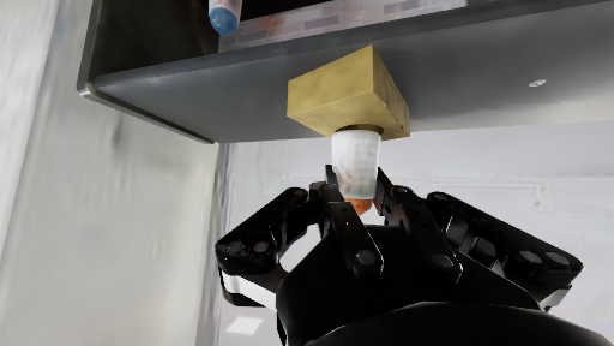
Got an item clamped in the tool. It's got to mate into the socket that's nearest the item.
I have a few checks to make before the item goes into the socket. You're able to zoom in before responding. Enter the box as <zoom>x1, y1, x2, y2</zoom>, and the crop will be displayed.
<zoom>250, 90, 410, 250</zoom>
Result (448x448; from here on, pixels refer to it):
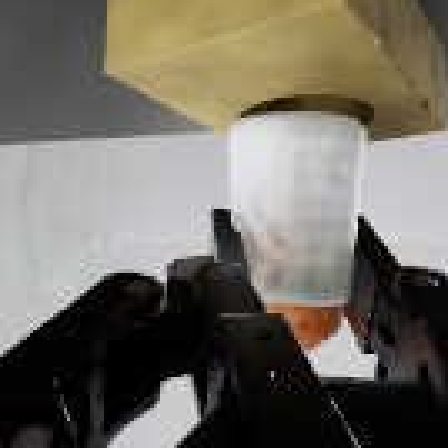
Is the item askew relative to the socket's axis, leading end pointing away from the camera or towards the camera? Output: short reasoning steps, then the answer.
If it were straight, the item would be seen about 71° from end-on
It's seen about 79° from end-on
Its rear end leans 79 - 71 = 8° away from the camera, so its leading end points towards the camera
So: towards
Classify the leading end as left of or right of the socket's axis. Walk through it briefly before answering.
Leading end at [295, 122], socket at [304, 119]
Gap along the axis ≈ 2.8 mm
Pushed straight in, it lands at [295, 112]
Its miss has a component of 8.9 px left
Scale that way ≈ 3.81 px/mm
Offset = 8.9 / 3.81 = 2.3 mm
So: left
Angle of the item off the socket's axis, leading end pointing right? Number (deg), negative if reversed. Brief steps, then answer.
Leading end at [295, 122]
50 mm back along its center line: [288, 312]
If it were straight, that would be at [297, 314]
The difference has a component of 9.0 px left
At about 3.96 px/mm, that's 9.0 / 3.96 = 2.3 mm
Its rear end leans asin(2.3 / 50) = 3° that way, so its leading end points right
So: +3
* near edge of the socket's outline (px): [304, 94]
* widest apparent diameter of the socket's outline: 138 px
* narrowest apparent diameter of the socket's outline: 45 px
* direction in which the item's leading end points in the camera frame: [0.04, -1.00, 0.00]
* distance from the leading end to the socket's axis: 6.4 mm
